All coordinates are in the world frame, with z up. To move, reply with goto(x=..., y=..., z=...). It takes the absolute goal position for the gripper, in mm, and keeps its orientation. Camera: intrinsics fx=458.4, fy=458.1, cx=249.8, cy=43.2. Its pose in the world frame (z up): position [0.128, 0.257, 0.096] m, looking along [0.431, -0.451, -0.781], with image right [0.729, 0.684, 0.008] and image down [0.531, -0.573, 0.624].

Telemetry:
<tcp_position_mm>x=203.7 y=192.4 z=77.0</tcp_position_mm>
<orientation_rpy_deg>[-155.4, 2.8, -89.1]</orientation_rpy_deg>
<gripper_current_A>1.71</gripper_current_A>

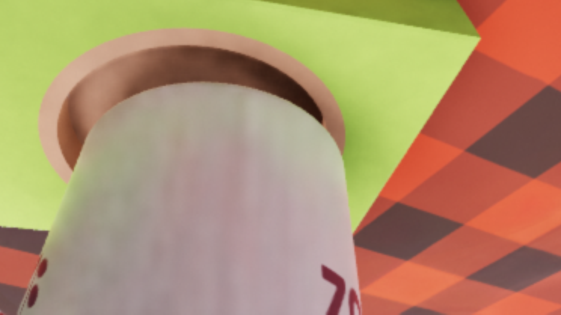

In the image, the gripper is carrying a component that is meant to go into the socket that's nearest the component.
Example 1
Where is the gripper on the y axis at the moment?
192.4

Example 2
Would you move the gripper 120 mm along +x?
goto(x=323.7, y=192.4, z=77.0)
